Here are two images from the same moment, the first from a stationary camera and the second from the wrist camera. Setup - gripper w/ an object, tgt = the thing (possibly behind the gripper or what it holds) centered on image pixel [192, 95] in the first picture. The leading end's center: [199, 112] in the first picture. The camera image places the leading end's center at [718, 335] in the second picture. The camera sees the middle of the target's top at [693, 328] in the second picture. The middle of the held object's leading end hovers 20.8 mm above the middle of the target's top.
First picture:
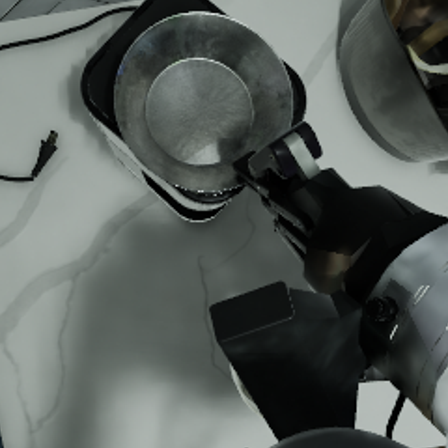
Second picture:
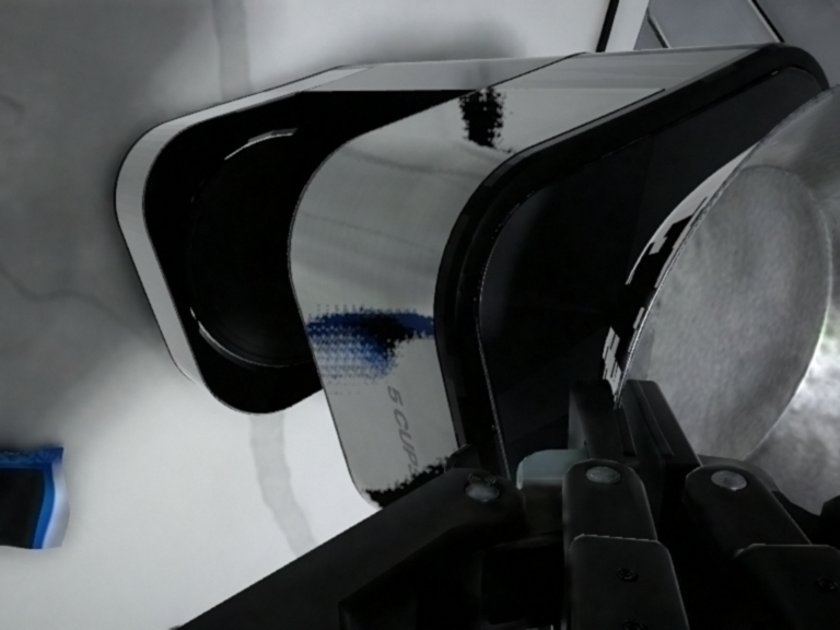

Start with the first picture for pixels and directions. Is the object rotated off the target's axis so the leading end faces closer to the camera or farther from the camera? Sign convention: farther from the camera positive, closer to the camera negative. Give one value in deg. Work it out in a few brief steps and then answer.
Leading end at [199, 112]
30 mm back along its center line: [204, 100]
If it were straight, that would be at [200, 101]
The difference has a component of 1.1 px farther from the camera
At about 1.33 px/mm, that's 1.1 / 1.33 = 0.8 mm
Its back end leans asin(0.8 / 30) = 2° that way, so its leading end points closer to the camera
Answer: -2
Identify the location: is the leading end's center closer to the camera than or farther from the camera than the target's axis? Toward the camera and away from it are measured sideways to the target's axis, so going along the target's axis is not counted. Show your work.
The first picture: leading end at [199, 112], target at [192, 95]
The second picture: leading end at [718, 335], target at [693, 328]
Let g be the gap along the axis, d the offset away from the first picture's camera, and s the offset to the right in the first picture
s ≈ 6.5 mm
In the first picture it looks -12.9 mm out along the axis: 0.3 g + 0.95 d - 0.02 s = -12.9
In the second picture it looks 6.1 mm out along the axis: 0.84 g + 0.51 d - 0.16 s = 6.1
Solving: g = 20.6 mm, d = -20.0 mm
Answer: Closer
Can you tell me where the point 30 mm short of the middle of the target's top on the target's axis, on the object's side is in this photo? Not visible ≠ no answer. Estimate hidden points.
[192, 83]
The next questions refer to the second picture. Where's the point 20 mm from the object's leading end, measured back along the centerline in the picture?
[790, 362]
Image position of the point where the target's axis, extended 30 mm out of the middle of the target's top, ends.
[792, 353]
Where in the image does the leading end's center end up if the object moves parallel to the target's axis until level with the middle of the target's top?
[650, 318]
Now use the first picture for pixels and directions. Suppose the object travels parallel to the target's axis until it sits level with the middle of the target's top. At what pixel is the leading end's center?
[198, 119]
